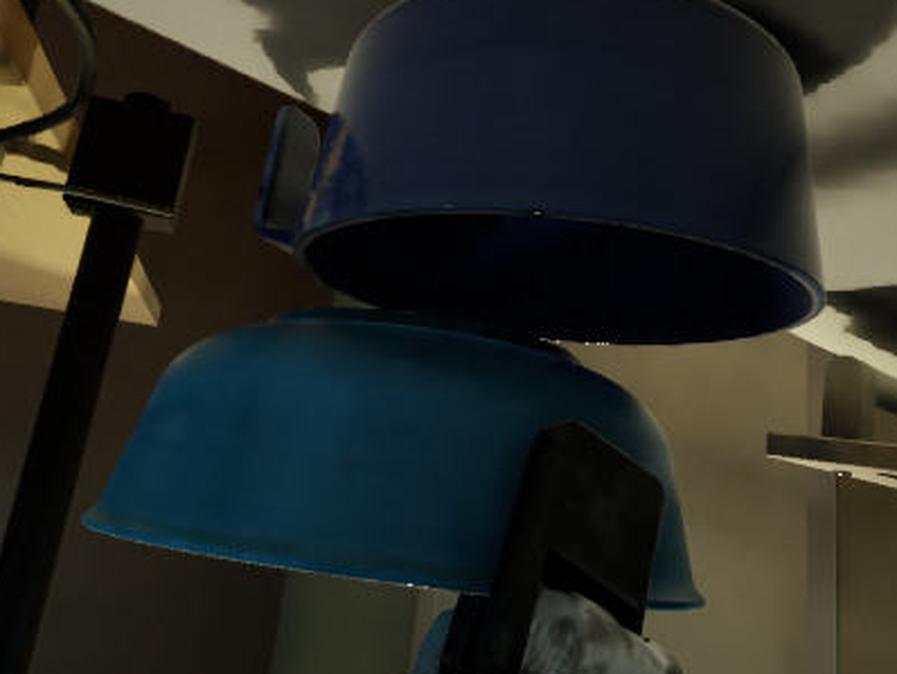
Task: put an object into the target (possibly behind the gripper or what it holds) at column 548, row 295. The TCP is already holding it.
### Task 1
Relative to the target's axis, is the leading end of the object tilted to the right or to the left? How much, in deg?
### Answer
0°

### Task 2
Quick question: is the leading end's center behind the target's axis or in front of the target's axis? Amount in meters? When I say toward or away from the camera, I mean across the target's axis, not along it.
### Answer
Behind, 0.005 m

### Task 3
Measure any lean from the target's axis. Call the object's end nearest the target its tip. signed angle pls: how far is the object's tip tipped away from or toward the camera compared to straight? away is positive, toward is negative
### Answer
+2°

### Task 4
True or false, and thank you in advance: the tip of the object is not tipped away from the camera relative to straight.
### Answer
False

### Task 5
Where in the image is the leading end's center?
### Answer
[425, 348]

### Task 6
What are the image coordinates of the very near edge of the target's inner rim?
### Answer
[578, 220]

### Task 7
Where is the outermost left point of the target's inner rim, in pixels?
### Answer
[306, 267]

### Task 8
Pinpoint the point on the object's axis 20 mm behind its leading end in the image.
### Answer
[411, 443]

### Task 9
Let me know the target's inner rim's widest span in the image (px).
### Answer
507 px

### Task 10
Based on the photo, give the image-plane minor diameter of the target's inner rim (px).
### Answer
121 px

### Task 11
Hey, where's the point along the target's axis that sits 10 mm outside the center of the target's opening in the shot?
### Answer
[543, 341]

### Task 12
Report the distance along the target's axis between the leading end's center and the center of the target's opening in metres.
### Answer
0.014 m

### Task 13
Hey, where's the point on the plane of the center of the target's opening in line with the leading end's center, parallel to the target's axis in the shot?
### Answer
[433, 287]
